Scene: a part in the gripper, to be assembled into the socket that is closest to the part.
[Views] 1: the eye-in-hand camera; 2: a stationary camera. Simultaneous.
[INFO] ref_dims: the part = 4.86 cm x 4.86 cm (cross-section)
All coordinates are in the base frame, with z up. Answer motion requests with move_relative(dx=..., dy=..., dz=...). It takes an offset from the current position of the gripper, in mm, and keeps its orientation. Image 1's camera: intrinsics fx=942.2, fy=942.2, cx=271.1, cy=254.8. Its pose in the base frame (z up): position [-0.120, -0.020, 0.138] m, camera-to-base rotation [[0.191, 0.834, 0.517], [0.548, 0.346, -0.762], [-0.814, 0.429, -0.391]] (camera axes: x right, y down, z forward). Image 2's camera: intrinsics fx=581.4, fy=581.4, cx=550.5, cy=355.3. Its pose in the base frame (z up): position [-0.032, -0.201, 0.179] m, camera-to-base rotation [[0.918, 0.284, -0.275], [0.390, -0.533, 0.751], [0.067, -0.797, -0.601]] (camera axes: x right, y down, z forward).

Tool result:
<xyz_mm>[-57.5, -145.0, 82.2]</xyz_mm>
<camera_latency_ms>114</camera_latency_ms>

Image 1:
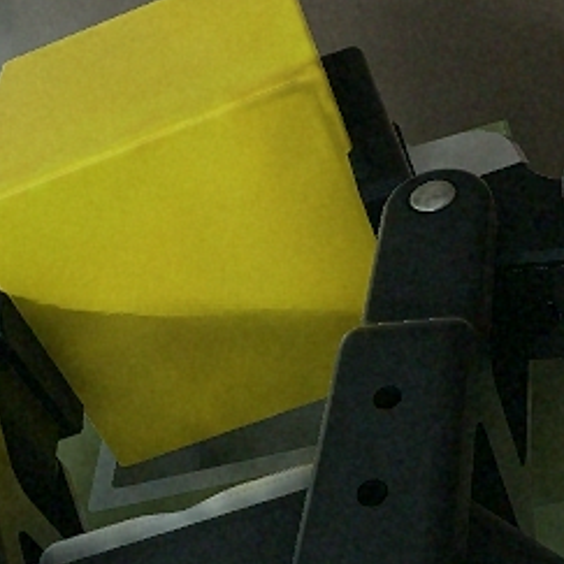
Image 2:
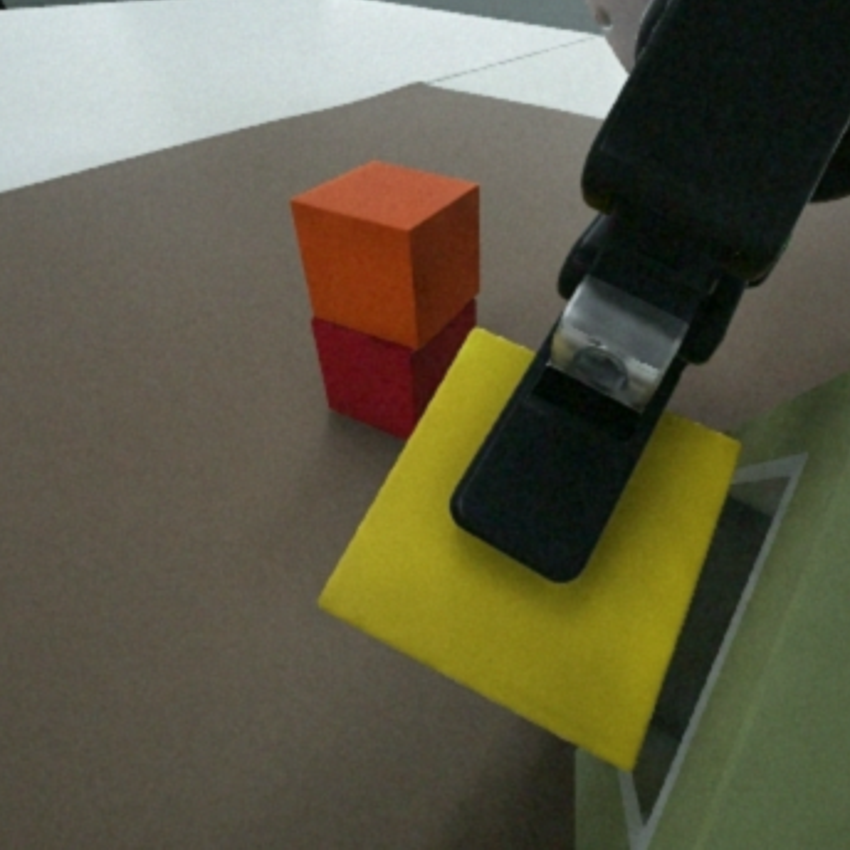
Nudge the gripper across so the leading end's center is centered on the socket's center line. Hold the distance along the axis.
move_relative(dx=0.0, dy=-0.6, dz=0.2)
